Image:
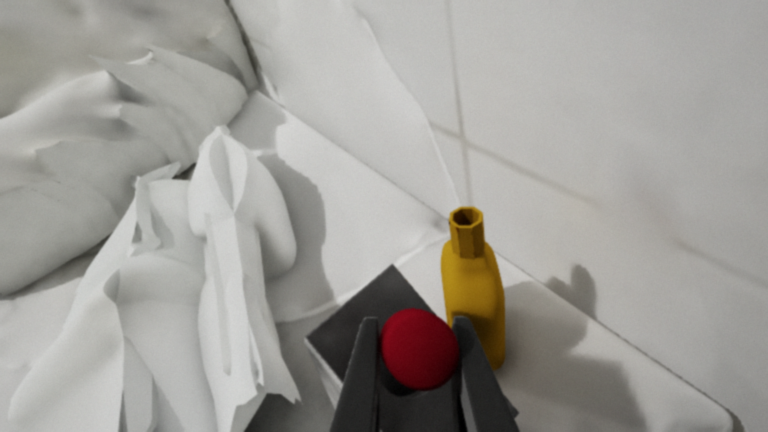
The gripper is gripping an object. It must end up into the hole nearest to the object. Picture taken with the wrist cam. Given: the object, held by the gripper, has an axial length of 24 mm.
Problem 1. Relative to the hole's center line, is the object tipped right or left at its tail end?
left
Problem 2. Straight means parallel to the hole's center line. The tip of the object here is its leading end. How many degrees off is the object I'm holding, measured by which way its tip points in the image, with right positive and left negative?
5°
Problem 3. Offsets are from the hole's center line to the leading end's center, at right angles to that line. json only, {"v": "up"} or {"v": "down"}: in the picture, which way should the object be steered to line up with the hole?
{"v": "down"}
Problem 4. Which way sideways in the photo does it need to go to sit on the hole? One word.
right
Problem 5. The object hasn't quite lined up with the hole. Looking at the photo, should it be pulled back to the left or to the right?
It should be pulled back to the right.
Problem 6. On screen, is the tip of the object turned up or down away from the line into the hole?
up
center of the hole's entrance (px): (406, 364)
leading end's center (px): (414, 345)
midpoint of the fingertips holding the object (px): (415, 328)
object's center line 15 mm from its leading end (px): (424, 349)
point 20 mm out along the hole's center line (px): (422, 364)
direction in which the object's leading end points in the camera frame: [-0.07, 0.19, 0.98]
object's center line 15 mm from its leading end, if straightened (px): (429, 342)
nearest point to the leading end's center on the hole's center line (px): (429, 363)
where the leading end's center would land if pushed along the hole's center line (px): (394, 349)
